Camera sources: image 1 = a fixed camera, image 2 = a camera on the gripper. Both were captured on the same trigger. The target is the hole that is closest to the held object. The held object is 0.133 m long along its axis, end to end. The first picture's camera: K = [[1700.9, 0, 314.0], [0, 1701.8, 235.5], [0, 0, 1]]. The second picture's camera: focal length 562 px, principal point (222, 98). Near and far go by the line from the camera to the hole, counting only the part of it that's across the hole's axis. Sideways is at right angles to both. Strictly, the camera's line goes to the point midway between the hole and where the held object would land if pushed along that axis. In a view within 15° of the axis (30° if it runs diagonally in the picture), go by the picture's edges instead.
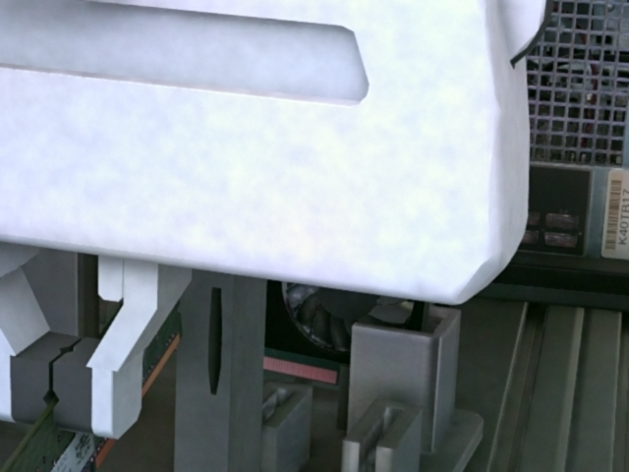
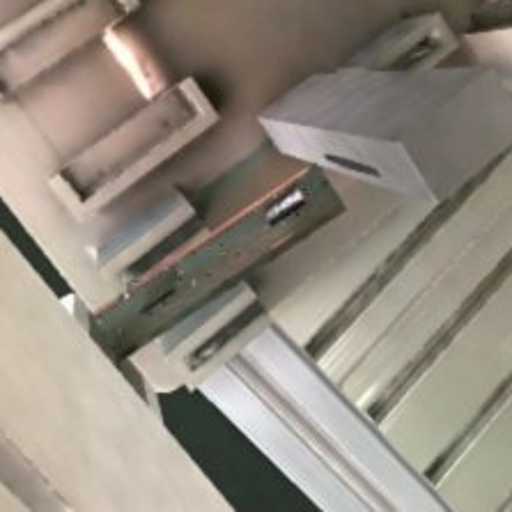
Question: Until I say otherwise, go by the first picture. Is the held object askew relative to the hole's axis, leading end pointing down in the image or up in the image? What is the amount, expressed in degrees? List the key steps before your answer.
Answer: Leading end at (176, 287)
50 mm back along its center line: (102, 395)
If it were straight, that would be at (96, 349)
The difference has a component of 48.0 px down in the image
At about 3.89 px/mm, that's 48.0 / 3.89 = 12.3 mm
Its rear end leans asin(12.3 / 50) = 14° that way, so its leading end points up in the image
So: 14 deg up

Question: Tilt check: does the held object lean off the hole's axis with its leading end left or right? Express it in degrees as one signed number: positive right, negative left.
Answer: 0

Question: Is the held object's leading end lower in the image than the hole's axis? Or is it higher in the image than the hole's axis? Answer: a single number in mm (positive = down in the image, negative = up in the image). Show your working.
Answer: Leading end at (176, 287), hole at (215, 341)
Gap along the axis ≈ 12.0 mm
Pushed straight in, it lands at (193, 274)
Its miss has a component of 65.0 px up in the image
Scale that way ≈ 3.46 px/mm
Offset = 65.0 / 3.46 = 18.8 mm
So: -18.8

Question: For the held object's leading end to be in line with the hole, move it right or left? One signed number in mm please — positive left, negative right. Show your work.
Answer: Leading end at (176, 287), hole at (215, 341)
Gap along the axis ≈ 12.0 mm
Pushed straight in, it lands at (193, 274)
Its miss has a component of 20.5 px left
Scale that way ≈ 3.42 px/mm
Offset = 20.5 / 3.42 = 6.0 mm
So: -6.0

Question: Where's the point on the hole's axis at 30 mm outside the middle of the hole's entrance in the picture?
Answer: (173, 379)

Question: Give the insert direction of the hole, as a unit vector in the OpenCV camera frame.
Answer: [0.31, -0.27, 0.91]

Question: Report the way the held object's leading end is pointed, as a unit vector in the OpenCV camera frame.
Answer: [0.29, -0.50, 0.82]

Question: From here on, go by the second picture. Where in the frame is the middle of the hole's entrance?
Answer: (348, 164)

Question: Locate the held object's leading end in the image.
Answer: (329, 182)

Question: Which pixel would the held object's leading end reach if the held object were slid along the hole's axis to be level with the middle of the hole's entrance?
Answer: (369, 151)
